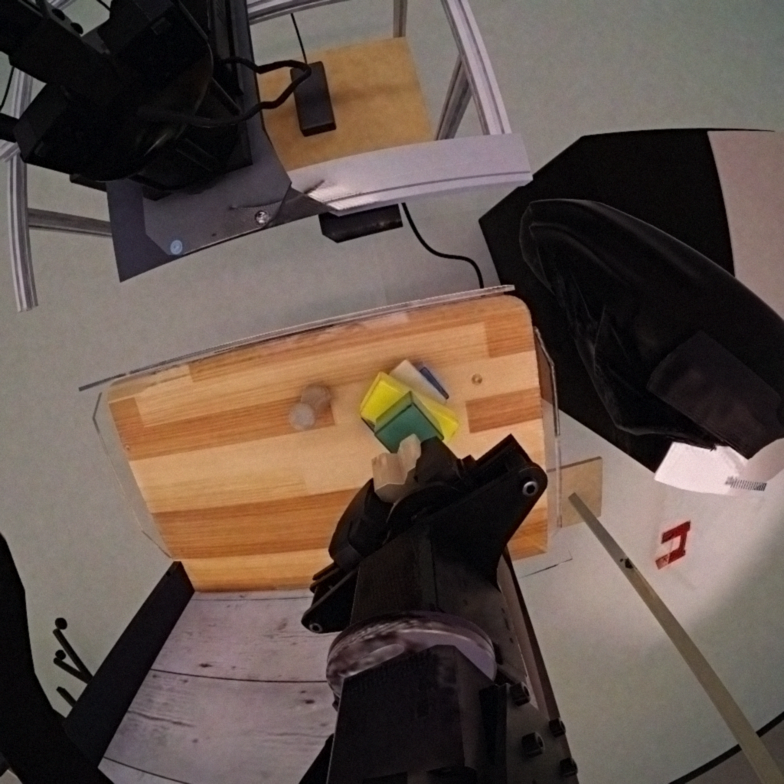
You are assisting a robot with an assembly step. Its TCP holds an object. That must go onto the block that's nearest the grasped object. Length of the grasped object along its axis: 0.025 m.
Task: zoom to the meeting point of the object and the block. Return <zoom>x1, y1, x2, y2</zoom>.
<zoom>340, 370, 480, 510</zoom>
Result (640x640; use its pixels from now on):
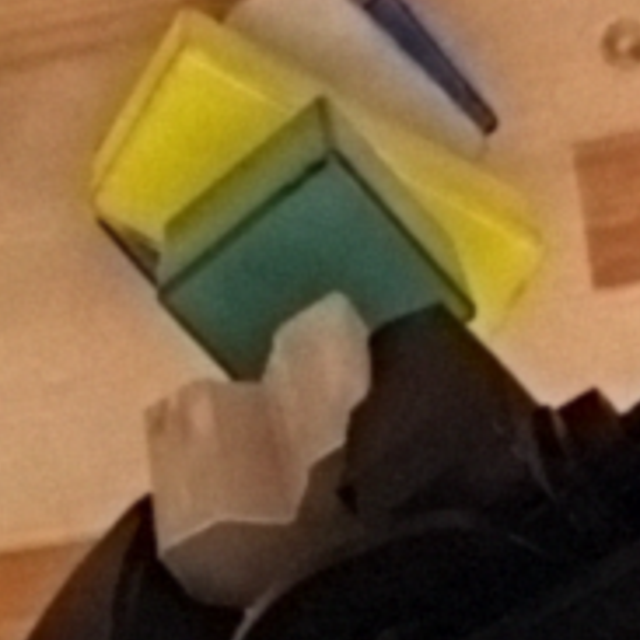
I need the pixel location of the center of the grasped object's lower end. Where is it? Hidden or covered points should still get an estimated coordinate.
[300, 431]
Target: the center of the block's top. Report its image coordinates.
[318, 308]
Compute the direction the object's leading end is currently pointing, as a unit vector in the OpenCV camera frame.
[-0.10, -0.38, 0.92]
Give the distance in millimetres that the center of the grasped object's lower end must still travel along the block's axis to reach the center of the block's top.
37 mm
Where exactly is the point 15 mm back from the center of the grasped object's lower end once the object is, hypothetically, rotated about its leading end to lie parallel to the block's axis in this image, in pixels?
[305, 494]
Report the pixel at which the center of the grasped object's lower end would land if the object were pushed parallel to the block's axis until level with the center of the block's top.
[290, 308]
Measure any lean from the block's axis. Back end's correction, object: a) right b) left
b
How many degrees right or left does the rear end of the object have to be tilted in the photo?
5° left.
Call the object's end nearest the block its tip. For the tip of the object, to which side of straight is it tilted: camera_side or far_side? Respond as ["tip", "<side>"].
["tip", "camera_side"]
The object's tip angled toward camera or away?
toward
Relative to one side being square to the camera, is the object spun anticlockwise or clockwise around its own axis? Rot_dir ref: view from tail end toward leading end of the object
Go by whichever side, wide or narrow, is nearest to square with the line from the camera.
anticlockwise
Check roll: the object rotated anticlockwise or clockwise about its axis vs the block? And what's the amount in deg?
8 degrees clockwise
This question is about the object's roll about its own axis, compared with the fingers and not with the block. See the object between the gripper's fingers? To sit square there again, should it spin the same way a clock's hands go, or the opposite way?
It should spin the opposite way to a clock's hands, by 8°.
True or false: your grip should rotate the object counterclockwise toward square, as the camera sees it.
True
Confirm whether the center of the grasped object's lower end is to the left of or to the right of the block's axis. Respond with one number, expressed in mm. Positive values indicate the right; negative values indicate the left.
-3
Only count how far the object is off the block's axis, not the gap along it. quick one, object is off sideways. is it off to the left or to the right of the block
to the left
